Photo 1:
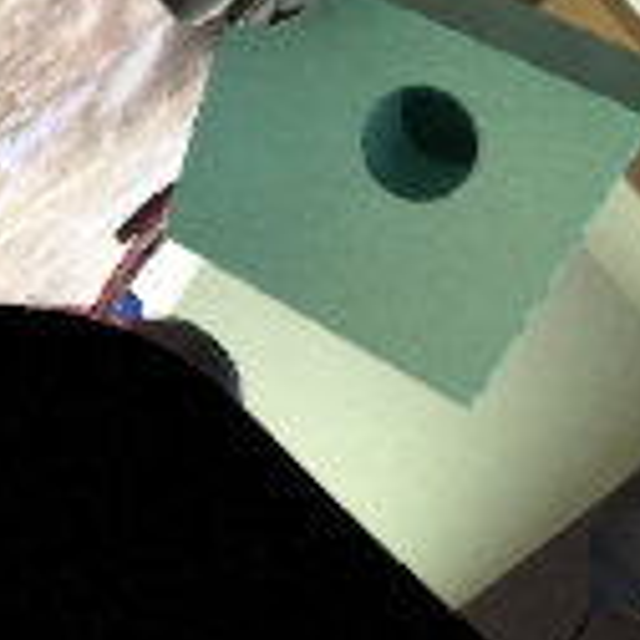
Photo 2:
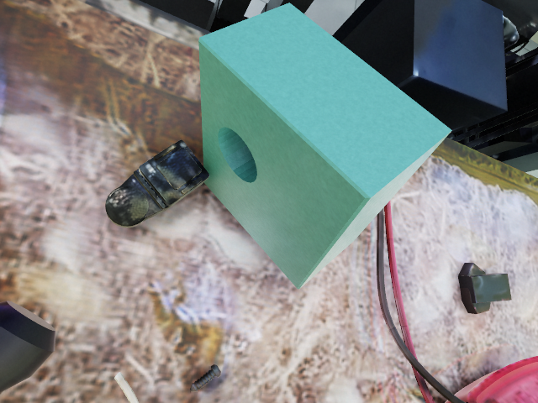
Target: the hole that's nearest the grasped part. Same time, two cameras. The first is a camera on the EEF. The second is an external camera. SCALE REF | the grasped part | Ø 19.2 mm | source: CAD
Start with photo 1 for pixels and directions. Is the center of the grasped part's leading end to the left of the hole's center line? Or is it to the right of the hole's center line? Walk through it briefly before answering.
Leading end at (196, 359), hole at (417, 145)
Gap along the axis ≈ 71.1 mm
Pushed straight in, it lands at (389, 180)
Its miss has a component of 23.8 px to the left
Scale that way ≈ 5.55 px/mm
Offset = 23.8 / 5.55 = 4.3 mm
Answer: Left

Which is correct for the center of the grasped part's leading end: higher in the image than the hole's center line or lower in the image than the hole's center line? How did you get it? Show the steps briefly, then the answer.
Leading end at (196, 359), hole at (417, 145)
Gap along the axis ≈ 71.1 mm
Pushed straight in, it lands at (389, 180)
Its miss has a component of 39.8 px toward the bottom of the picture
Scale that way ≈ 5.45 px/mm
Offset = 39.8 / 5.45 = 7.3 mm
Answer: Lower

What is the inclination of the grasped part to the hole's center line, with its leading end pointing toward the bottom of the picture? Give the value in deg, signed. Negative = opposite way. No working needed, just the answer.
-18
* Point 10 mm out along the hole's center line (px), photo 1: (399, 161)
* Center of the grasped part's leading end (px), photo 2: (31, 315)
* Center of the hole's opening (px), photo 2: (236, 155)
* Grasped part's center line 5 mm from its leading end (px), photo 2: (15, 334)
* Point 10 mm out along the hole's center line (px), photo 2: (212, 170)
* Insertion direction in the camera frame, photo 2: [0.74, -0.52, 0.42]
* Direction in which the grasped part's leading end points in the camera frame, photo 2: [0.49, -0.74, 0.45]
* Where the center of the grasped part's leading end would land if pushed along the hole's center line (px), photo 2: (251, 175)

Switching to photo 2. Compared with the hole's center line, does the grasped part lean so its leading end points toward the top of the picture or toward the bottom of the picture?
Up

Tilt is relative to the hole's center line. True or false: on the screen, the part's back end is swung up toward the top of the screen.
False
